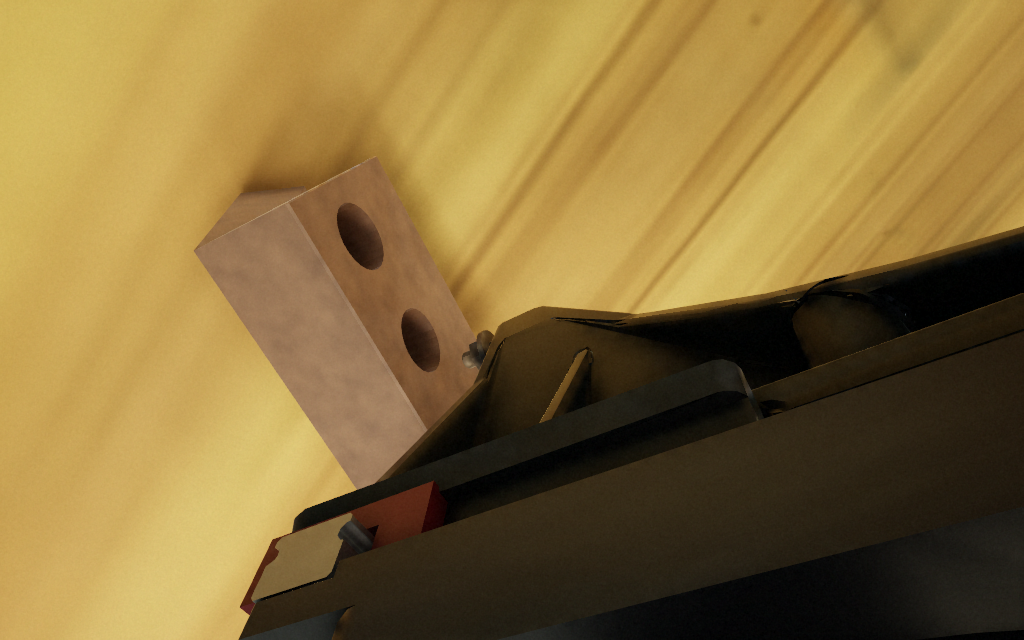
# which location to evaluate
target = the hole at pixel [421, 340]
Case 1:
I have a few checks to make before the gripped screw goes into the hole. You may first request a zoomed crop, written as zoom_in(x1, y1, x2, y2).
zoom_in(340, 260, 560, 480)
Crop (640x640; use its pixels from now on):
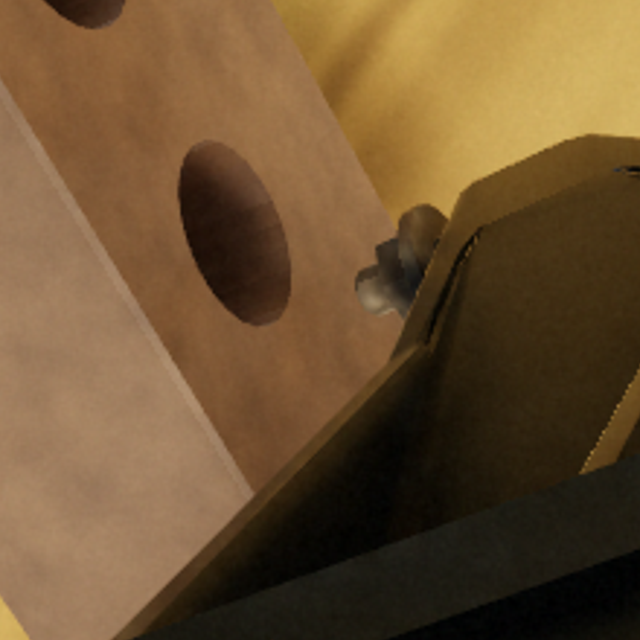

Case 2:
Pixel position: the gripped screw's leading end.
[365, 294]

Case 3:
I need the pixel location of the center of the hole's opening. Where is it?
[237, 232]

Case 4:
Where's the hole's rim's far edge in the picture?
[280, 219]

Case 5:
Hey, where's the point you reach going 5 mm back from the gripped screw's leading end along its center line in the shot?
[416, 273]

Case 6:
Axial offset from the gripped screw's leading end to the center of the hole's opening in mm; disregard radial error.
6.1 mm

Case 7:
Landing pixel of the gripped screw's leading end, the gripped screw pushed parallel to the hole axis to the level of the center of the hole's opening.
[304, 316]

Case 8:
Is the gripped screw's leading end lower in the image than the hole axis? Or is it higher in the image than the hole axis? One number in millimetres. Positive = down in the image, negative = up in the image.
8.3

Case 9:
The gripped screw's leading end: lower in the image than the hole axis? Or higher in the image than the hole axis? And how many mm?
lower, 8.3 mm

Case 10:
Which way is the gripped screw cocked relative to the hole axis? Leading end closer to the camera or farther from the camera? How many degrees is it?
farther, 1.2 degrees

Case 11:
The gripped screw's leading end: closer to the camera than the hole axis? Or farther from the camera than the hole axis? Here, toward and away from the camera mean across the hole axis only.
farther
